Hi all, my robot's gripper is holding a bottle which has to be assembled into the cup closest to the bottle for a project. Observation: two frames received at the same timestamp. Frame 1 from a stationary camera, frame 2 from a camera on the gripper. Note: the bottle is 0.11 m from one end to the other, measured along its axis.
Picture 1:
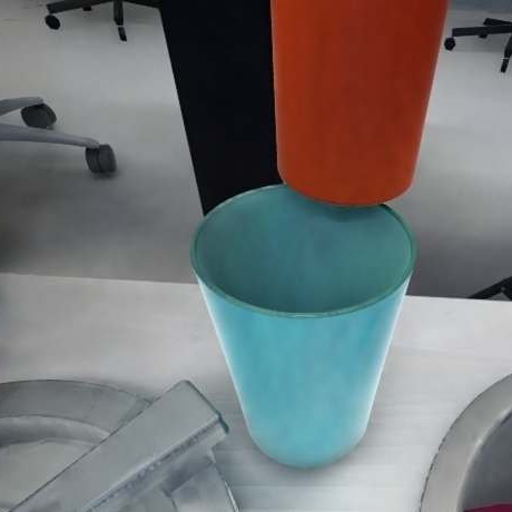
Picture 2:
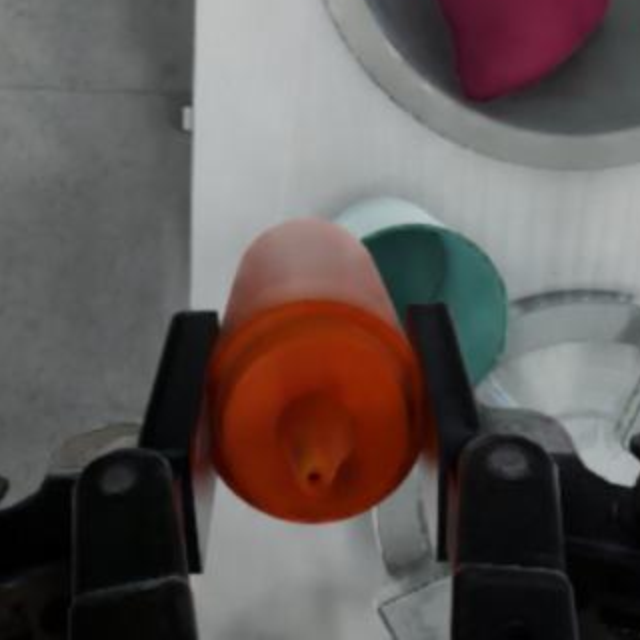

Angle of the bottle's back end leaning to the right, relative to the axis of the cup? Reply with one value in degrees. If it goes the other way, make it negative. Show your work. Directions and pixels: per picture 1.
Leading end at [345, 173]
30 mm back along its center line: [356, 33]
If it were straight, that would be at [353, 33]
The difference has a component of 3.3 px to the right
At about 4.95 px/mm, that's 3.3 / 4.95 = 0.7 mm
Its back end leans asin(0.7 / 30) = 1° that way, so its leading end points to the left
So: 1
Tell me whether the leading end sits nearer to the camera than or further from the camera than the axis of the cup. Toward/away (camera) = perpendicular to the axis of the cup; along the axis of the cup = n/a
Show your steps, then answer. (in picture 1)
Picture 1: leading end at [345, 173], cup at [305, 237]
Picture 2: leading end at [307, 288], cup at [413, 320]
Let g be the gap along the axis, d the offset away from picture 1's camera, and s the offset to the right in picture 1
s ≈ 8.8 mm
In picture 1 it looks 15.9 mm out along the axis: 0.82 g + 0.57 d - 0.03 s = 15.9
In picture 2 it looks -19.1 mm across the axis (right is positive): -0.9 d + 0.43 s = -19.1
Solving: g = 2.0 mm, d = 25.4 mm
So: further
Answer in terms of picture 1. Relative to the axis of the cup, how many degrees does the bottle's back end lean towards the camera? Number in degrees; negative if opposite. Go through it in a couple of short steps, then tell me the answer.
If it were straight, the bottle would be seen about 63° from end-on
It's seen about 64° from end-on
Its back end leans 64 - 63 = 1° further from the camera, so its leading end points nearer to the camera
So: -1
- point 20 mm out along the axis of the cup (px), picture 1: [304, 144]
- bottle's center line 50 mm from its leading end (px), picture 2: [310, 349]
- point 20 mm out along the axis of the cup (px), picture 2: [425, 346]
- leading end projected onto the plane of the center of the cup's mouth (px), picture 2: [306, 286]
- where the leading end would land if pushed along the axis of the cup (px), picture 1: [345, 180]
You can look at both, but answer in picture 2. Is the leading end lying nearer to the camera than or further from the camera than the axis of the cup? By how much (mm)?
nearer, 15.9 mm
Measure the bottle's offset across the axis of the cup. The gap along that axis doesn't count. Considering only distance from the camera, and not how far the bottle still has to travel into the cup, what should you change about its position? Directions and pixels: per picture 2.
Move it farther from the camera
